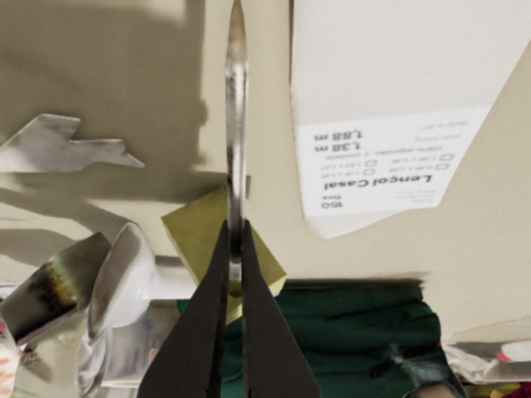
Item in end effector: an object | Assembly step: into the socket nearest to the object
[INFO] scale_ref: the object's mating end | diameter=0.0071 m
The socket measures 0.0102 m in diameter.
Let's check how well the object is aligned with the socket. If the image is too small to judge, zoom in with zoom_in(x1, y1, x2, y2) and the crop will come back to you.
zoom_in(190, 230, 290, 330)
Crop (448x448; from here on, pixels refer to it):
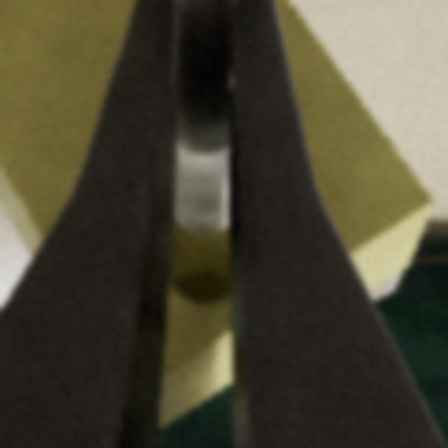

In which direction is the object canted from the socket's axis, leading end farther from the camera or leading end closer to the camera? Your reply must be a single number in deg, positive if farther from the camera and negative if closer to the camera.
-16.6

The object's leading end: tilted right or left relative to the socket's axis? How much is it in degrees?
Right, 1.2°

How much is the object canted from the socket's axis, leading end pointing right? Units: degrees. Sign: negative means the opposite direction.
1.2
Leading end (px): (204, 208)
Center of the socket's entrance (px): (205, 261)
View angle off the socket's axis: 17.2°
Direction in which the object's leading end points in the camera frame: [-0.06, 0.74, 0.67]
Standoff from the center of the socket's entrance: 21.9 mm
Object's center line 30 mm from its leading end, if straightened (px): (208, 104)
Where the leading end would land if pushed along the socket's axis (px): (202, 266)
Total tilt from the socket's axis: 16.6°
